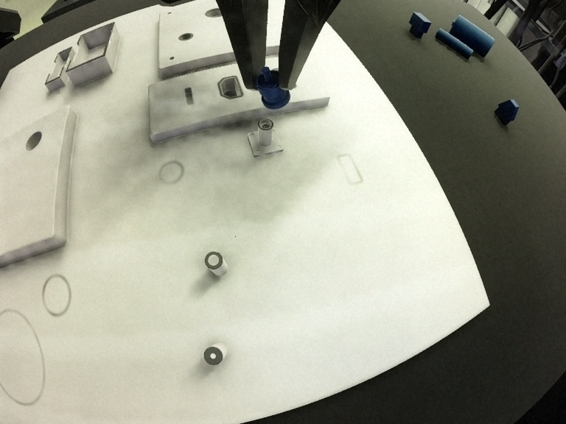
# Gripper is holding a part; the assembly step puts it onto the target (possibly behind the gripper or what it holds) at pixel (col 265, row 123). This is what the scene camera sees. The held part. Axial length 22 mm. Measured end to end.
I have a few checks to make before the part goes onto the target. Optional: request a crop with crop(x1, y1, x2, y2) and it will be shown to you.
crop(230, 30, 330, 130)
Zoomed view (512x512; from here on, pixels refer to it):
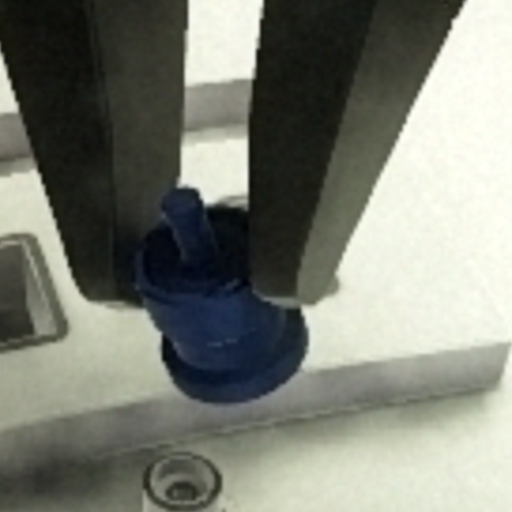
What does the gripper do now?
Swing the part's upper end 16 deg to the right and 6 deg further from the camera, pivoting on its bottom. Move the part 4.8 mm to the left and 4.4 mm nearer to the camera. Then guide it straight on.
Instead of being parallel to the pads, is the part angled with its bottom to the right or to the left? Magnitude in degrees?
0 deg
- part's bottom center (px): (238, 351)
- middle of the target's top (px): (182, 479)
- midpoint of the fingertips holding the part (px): (217, 304)
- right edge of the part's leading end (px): (310, 342)
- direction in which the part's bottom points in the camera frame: [0.21, 0.28, 0.94]
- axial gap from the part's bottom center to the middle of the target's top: 15.1 mm
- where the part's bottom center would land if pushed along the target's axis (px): (230, 451)
